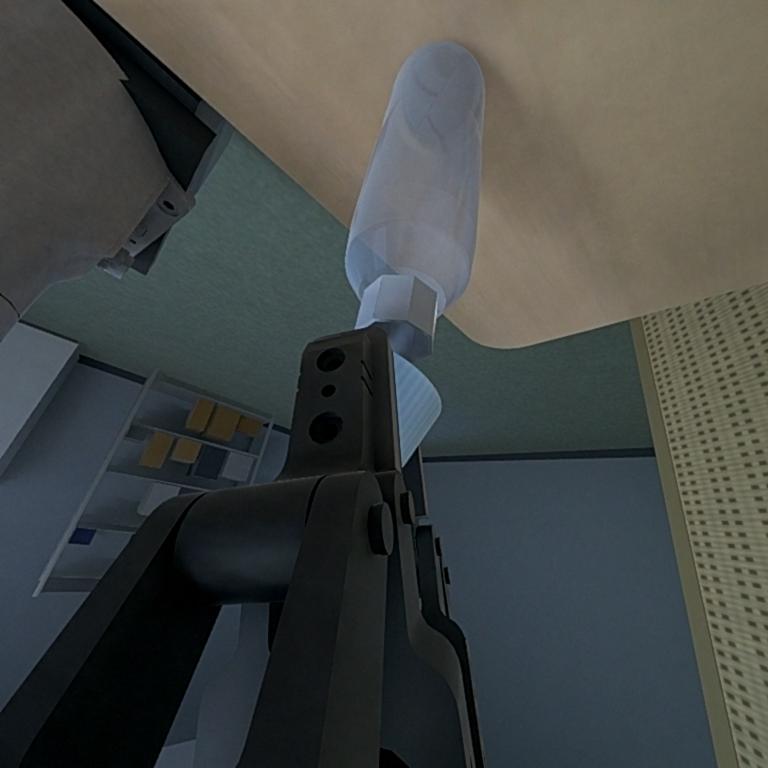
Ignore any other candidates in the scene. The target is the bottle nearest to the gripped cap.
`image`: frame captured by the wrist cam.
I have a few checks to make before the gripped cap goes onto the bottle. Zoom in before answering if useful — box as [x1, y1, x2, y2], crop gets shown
[320, 280, 510, 470]
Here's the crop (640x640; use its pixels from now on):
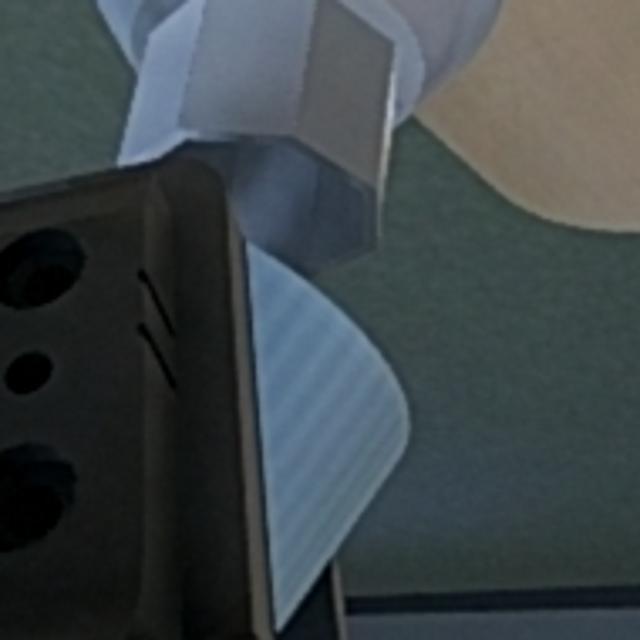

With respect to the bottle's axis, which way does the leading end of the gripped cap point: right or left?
Right

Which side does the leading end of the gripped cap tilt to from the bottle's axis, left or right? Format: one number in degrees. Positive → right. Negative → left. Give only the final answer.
25

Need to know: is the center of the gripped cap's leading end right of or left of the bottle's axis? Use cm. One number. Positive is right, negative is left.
0.24

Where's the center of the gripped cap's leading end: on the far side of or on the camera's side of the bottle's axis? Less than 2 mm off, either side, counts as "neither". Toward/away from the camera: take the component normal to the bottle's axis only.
Camera's side
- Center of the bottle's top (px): (248, 212)
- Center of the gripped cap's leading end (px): (250, 339)
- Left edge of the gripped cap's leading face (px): (101, 243)
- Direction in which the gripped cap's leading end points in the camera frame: [0.56, -0.75, 0.35]

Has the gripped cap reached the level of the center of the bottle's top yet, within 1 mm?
No
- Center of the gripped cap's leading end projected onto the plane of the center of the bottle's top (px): (277, 181)
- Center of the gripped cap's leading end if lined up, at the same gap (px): (220, 362)
